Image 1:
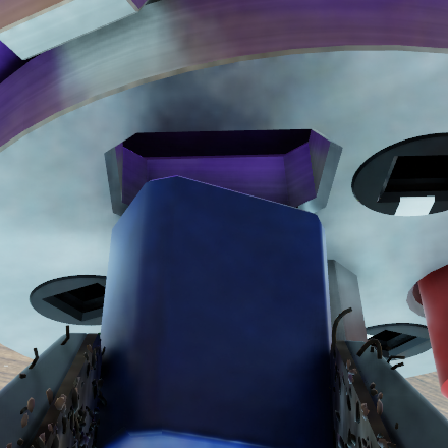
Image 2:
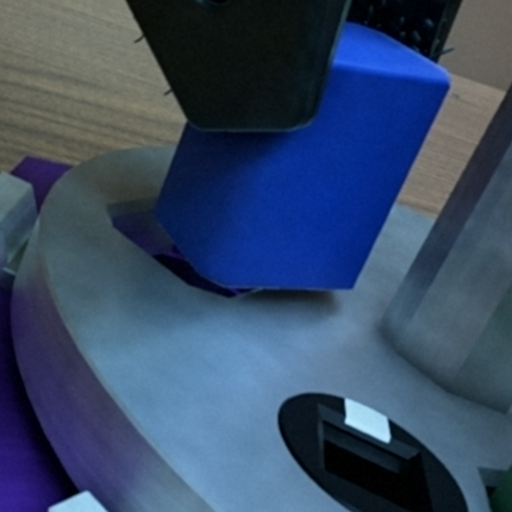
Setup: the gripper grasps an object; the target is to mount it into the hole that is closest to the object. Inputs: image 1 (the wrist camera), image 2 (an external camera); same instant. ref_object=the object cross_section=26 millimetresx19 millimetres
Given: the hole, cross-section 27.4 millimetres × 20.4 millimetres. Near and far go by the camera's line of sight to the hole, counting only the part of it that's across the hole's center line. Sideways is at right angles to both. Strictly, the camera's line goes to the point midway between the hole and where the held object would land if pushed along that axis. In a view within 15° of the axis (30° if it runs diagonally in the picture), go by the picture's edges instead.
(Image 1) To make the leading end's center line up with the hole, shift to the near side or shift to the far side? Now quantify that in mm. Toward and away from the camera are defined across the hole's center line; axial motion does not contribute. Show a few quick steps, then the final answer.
Image 1: leading end at (217, 223), hole at (221, 181)
Image 2: leading end at (251, 250), hole at (208, 239)
Let g be the gap along the axis, d the offset away from image 1's camera, and s the offset to the right in image 1
s ≈ -0.9 mm
In image 1 it looks 5.7 mm out along the axis: 0.84 g + 0.54 d = 5.7
In image 2 it looks 5.8 mm across the axis (right is positive): 0.93 d + 0.37 s = 5.8
Solving: g = 2.5 mm, d = 6.6 mm
Answer: near side, 6.6 mm
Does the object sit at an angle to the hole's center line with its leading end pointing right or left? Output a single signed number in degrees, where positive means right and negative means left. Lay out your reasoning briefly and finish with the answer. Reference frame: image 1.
Leading end at (217, 223)
20 mm back along its center line: (214, 364)
If it were straight, that would be at (226, 365)
The difference has a component of 11.6 px left
At about 8.14 px/mm, that's 11.6 / 8.14 = 1.4 mm
Its rear end leans asin(1.4 / 20) = 4° that way, so its leading end points right
Answer: +4
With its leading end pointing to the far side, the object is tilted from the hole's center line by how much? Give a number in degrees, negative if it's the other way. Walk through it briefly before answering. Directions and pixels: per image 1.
Leading end at (217, 223)
20 mm back along its center line: (214, 364)
If it were straight, that would be at (226, 365)
The difference has a component of 1.0 px to the near side
At about 2.82 px/mm, that's 1.0 / 2.82 = 0.4 mm
Its rear end leans asin(0.4 / 20) = 1° that way, so its leading end points to the far side
Answer: +1
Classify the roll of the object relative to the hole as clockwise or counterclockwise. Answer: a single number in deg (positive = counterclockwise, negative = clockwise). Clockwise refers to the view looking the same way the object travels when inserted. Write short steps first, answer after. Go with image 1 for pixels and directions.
Across its leading end, its midline runs from (128, 200) to (300, 244)
Matched to the hole, that would run from (123, 220) to (312, 226)
So it's rolled about 23° clockwise
Answer: -23
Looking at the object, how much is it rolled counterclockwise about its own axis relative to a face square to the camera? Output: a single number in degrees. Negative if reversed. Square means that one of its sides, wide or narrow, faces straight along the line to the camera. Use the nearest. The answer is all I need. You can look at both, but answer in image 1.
-24
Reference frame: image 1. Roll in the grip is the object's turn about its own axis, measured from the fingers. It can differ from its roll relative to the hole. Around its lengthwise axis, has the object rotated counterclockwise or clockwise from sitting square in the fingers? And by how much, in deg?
clockwise, 24°
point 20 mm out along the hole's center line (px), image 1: (230, 324)
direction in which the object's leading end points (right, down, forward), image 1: [0.04, -0.82, 0.58]
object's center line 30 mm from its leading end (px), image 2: (334, 53)
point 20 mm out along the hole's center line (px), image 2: (264, 116)
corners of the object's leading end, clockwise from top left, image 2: (140, 208), (287, 217), (367, 295), (205, 291)
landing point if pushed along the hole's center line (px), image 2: (243, 265)
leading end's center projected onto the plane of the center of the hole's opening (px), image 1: (216, 207)
